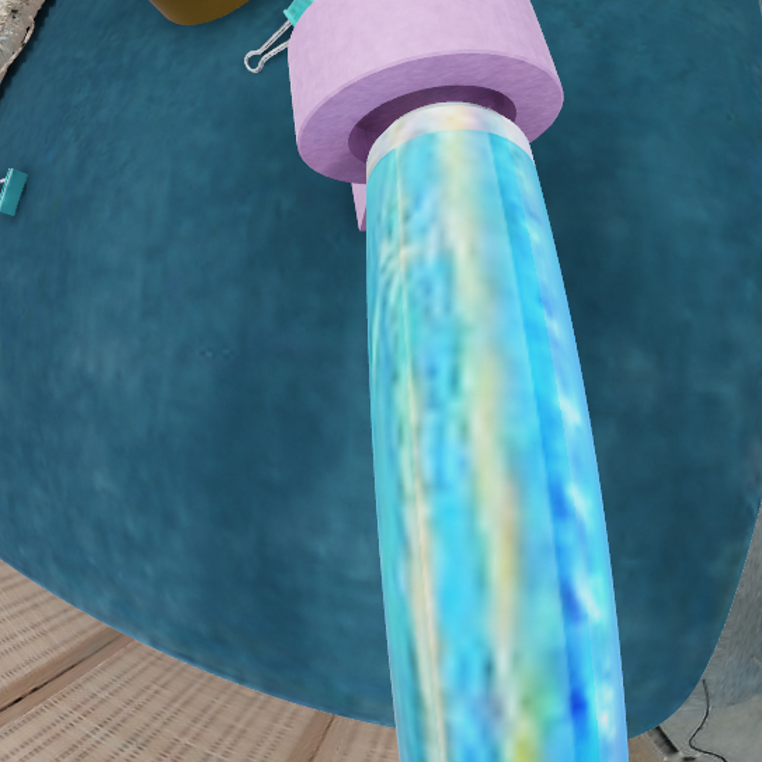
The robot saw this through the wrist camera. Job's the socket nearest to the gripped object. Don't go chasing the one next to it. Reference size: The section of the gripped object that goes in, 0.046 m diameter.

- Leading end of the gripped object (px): [447, 154]
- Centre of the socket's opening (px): [433, 131]
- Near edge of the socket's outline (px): [422, 89]
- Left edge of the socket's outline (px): [350, 152]
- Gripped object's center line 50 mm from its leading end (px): [467, 312]
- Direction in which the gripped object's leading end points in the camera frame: [-0.09, -0.89, 0.45]
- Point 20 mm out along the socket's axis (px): [447, 193]
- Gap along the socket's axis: 9.3 mm
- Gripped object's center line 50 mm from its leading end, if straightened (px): [486, 327]
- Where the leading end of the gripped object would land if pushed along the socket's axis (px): [441, 126]
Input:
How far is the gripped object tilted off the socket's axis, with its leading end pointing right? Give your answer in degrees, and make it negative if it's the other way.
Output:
4
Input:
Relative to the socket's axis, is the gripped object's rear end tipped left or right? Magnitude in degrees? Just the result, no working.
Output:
Left, 4°
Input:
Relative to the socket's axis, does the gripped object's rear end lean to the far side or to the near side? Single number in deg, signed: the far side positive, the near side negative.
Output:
-20
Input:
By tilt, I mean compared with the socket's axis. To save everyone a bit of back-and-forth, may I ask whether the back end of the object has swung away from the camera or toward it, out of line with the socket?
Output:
Toward
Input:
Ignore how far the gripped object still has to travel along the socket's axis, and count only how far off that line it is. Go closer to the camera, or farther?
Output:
Farther.
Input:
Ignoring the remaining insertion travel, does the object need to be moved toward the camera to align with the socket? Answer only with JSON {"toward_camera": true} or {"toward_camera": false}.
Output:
{"toward_camera": false}
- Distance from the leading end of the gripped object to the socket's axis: 3.7 mm
